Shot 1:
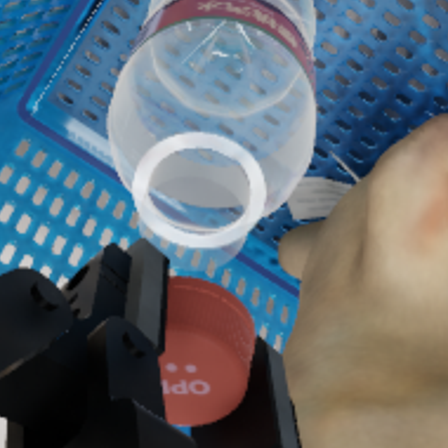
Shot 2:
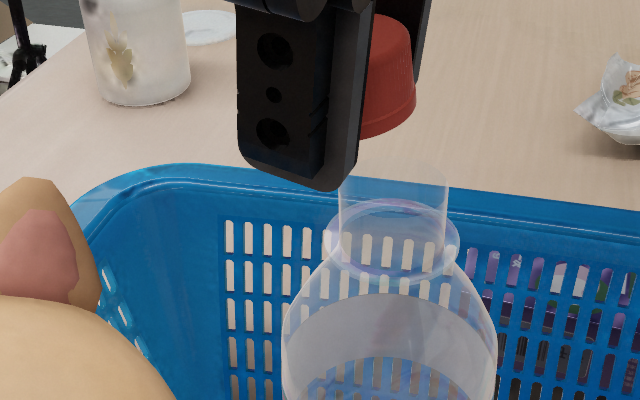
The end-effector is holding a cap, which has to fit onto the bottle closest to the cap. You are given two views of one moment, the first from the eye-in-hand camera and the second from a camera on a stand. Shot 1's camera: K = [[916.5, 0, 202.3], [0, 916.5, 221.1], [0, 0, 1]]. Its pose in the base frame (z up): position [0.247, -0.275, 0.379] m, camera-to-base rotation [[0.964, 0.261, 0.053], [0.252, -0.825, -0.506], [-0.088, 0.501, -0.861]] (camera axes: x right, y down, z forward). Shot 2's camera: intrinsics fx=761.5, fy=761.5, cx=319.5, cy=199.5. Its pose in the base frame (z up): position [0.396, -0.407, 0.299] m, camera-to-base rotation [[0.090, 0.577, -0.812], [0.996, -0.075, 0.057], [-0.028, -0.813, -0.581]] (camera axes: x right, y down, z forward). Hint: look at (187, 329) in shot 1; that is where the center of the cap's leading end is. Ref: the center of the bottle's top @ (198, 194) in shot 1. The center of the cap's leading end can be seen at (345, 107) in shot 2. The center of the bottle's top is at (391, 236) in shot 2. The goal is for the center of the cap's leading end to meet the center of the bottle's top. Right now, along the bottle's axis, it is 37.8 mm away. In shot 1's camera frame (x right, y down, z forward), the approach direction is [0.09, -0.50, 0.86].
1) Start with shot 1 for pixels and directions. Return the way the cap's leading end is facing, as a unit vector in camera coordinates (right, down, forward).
[0.14, -0.58, 0.80]
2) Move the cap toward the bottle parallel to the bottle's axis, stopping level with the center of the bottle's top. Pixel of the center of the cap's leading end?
(203, 236)
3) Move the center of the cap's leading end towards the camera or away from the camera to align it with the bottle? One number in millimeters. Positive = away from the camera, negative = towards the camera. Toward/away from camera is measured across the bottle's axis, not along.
-11.6
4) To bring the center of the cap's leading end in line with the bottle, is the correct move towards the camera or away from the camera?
towards
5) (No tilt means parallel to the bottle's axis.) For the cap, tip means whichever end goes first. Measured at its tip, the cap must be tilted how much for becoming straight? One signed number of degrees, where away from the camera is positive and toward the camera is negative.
+6°
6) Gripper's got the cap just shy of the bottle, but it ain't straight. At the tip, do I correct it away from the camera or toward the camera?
Away
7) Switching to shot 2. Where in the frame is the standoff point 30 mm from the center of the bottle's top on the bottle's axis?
(395, 126)
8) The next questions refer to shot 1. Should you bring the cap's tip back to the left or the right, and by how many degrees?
The left, 2°
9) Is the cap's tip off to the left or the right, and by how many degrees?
The right, 2°
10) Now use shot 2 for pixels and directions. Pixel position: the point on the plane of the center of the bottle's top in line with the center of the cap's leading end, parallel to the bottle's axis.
(346, 251)
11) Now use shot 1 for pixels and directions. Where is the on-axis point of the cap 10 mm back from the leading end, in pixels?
(179, 362)
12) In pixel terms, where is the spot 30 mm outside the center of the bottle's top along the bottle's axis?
(185, 261)
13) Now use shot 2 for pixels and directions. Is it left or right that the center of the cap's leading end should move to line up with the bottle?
right
